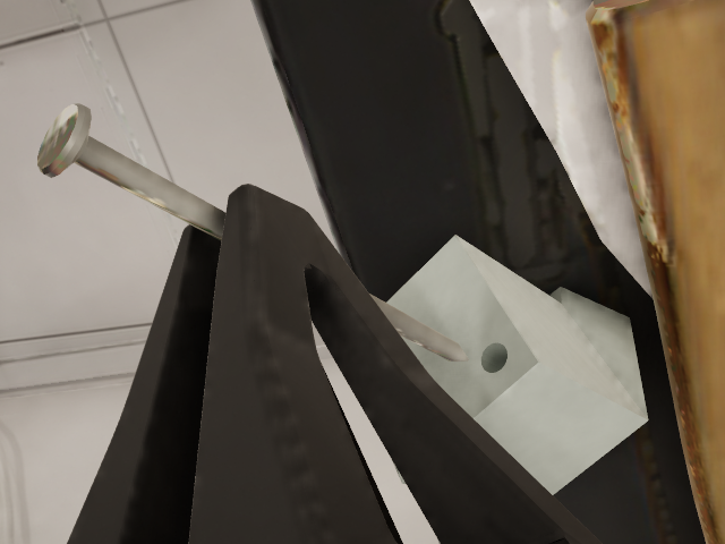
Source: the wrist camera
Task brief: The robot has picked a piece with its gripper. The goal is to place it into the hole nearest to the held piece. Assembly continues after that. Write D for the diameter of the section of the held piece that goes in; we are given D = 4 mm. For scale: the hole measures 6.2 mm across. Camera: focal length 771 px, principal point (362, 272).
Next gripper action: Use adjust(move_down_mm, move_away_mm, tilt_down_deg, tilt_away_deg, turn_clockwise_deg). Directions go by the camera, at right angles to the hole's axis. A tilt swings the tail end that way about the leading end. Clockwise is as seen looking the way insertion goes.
adjust(-2.7, -2.8, 2, 0, 0)
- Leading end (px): (467, 359)
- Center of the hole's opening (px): (494, 357)
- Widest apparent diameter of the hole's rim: 31 px
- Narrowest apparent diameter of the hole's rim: 25 px
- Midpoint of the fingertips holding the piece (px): (245, 215)
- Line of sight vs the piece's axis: 40°
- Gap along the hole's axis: 3.8 mm
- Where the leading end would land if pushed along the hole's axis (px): (478, 365)
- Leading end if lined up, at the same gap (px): (483, 352)
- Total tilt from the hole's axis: 2°
